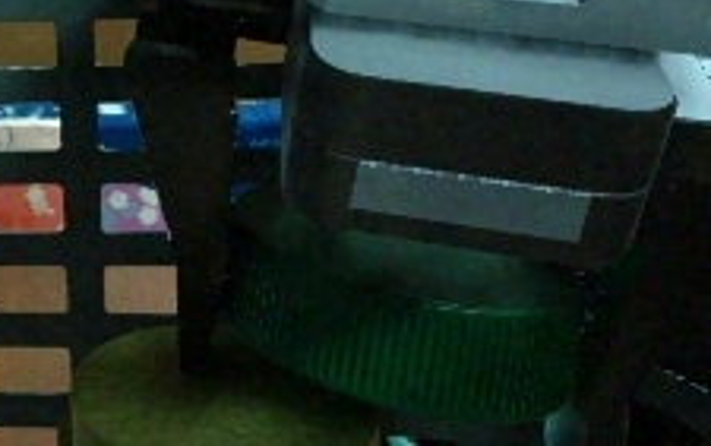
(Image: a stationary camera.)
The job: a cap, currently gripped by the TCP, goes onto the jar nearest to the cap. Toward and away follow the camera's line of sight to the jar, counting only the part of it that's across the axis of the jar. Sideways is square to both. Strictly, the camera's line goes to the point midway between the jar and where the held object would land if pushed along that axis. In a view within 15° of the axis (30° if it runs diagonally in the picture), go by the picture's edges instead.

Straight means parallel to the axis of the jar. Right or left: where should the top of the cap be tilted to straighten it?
left
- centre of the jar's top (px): [218, 390]
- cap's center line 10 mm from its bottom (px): [389, 284]

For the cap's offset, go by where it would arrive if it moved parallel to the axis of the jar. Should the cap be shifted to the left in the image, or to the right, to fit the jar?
It should be shifted to the left.

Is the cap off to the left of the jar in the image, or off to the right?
It's off to the right.

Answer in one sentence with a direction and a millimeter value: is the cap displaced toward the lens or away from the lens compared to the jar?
It is displaced 16.1 mm away from the lens.

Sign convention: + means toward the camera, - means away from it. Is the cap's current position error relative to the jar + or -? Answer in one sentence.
The error is -.
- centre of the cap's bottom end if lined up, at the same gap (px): [217, 350]
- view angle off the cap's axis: 68°
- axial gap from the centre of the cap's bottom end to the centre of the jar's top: 8.4 mm
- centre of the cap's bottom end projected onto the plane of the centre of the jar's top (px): [382, 370]

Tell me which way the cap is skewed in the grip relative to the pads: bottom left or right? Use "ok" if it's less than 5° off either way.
ok
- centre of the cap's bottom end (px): [382, 331]
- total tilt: 8°
